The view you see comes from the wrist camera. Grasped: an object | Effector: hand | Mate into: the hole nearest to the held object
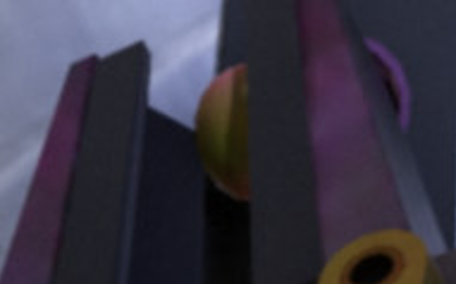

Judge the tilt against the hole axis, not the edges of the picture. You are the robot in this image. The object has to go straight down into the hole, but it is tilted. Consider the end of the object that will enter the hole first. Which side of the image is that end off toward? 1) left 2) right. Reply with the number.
2

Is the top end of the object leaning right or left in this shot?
Left.

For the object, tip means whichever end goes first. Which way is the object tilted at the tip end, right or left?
Right

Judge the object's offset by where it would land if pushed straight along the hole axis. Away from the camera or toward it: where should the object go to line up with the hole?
Away from it

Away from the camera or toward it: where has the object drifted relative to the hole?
Toward it

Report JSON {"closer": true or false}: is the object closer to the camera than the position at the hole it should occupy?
{"closer": true}

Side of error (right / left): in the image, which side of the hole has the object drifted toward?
Left

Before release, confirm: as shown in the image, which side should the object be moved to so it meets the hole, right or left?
Right
